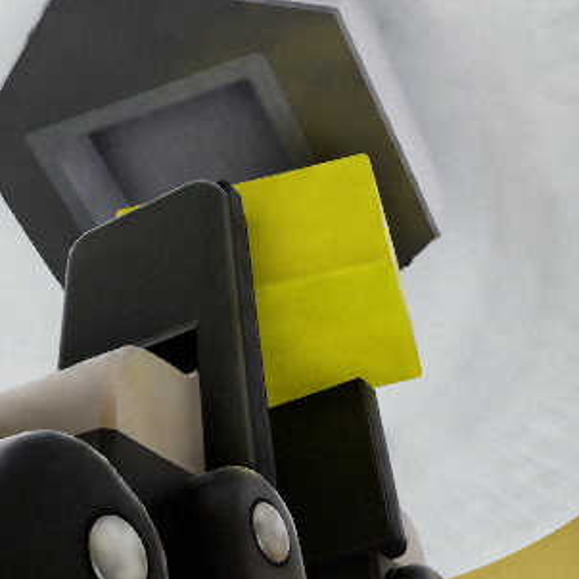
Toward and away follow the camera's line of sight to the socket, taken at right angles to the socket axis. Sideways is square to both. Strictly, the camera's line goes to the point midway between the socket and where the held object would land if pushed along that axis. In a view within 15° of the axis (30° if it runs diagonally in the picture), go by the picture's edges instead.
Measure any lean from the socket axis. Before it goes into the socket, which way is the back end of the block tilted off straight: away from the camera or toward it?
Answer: The back end is tilted 5.5° away from the camera.
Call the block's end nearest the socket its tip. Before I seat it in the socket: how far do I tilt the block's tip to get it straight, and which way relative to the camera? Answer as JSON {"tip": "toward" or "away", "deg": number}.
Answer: {"tip": "away", "deg": 5.5}
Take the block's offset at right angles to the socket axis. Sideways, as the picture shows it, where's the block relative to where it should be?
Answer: Too far right
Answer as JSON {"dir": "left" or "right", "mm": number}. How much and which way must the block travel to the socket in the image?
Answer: {"dir": "left", "mm": 13.0}
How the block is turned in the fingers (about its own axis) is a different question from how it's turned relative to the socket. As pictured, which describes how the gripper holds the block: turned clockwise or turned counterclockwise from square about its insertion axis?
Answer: It's held turned clockwise from square.
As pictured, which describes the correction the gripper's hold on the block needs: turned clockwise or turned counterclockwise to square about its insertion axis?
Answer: It needs to be turned counterclockwise.
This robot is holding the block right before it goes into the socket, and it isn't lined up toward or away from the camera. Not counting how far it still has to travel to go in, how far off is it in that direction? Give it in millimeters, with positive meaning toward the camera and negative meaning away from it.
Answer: +5.7 mm
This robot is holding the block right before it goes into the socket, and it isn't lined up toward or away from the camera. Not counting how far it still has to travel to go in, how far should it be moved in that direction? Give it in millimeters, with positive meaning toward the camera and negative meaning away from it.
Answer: -5.7 mm
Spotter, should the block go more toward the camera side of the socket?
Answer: No
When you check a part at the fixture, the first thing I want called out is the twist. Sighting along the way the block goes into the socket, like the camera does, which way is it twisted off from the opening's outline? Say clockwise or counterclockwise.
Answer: clockwise
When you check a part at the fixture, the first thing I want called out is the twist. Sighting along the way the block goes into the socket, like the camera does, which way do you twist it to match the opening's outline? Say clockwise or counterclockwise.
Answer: counterclockwise
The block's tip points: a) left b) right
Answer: a
